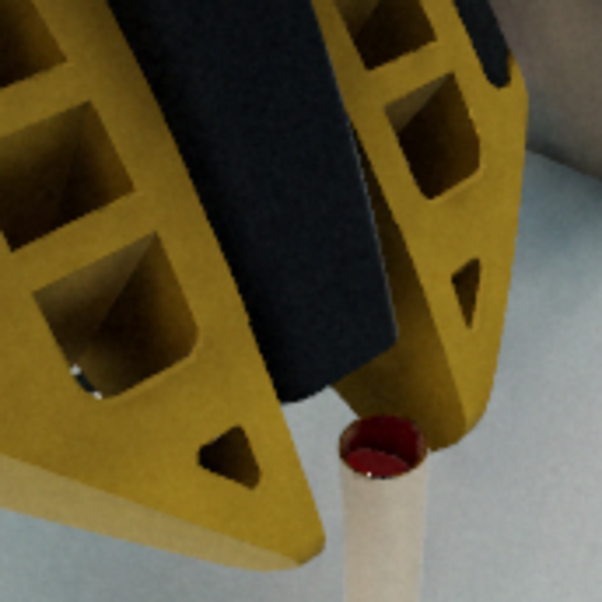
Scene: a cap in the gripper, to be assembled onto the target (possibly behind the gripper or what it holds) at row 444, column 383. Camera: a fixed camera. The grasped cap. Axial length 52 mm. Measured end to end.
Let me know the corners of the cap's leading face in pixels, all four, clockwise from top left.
[198, 362], [313, 298], [411, 335], [286, 412]
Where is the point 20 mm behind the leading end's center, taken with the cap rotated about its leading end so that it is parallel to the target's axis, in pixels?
[269, 151]
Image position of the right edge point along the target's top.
[429, 440]
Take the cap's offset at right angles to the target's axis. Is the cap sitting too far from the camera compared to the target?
Yes
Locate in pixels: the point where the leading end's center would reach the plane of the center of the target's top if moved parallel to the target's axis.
[311, 426]
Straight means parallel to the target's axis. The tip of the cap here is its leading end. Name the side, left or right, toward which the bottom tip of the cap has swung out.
right
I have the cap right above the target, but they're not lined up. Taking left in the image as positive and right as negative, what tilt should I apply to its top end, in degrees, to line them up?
-6°
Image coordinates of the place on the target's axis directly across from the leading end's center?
[380, 364]
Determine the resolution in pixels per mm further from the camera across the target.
7.3
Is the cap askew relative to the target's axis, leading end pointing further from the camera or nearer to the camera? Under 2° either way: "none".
Nearer
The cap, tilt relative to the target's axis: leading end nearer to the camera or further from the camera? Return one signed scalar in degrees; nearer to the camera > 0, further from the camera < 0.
+9
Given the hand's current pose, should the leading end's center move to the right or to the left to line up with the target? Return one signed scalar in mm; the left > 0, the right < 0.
-7
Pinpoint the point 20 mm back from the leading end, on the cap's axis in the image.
[243, 143]
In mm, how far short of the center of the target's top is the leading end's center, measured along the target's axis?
10 mm
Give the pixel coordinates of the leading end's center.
[301, 349]
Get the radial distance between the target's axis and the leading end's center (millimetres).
8 mm
